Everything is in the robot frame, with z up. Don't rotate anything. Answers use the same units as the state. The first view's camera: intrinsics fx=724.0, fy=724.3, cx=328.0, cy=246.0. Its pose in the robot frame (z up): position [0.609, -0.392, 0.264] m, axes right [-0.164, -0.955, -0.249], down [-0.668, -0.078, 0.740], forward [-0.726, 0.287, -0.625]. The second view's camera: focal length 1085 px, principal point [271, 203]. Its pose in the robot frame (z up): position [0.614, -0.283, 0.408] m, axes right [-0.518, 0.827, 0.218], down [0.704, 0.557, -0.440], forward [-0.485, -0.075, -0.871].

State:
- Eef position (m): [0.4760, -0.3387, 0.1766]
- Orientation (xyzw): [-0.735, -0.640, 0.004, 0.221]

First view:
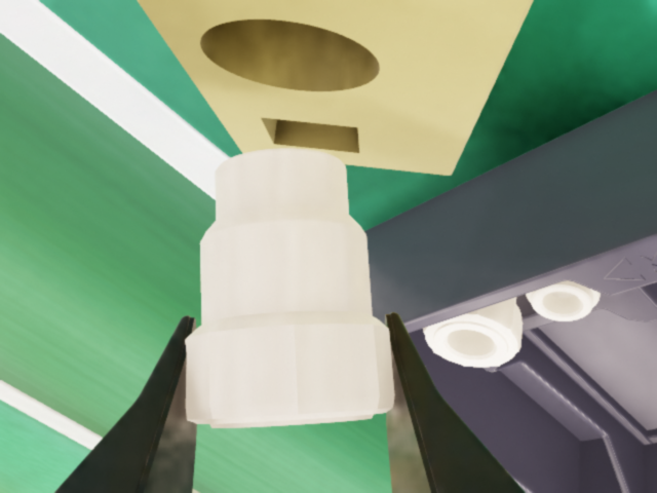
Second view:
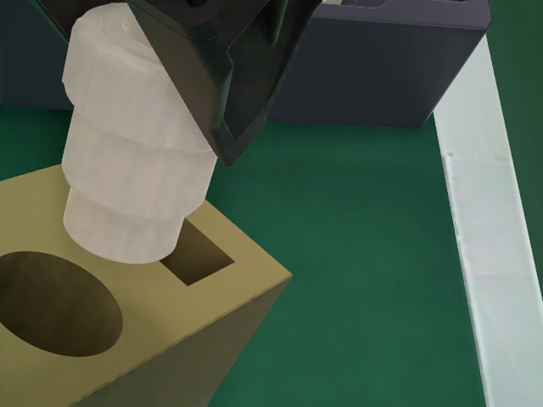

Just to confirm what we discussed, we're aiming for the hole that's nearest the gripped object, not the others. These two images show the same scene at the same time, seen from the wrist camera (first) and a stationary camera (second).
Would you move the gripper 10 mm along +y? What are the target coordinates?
[0.4760, -0.3287, 0.1766]
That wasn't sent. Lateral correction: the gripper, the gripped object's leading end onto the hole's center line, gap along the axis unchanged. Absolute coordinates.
[0.4863, -0.3423, 0.1834]
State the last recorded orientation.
[-0.735, -0.640, 0.004, 0.221]
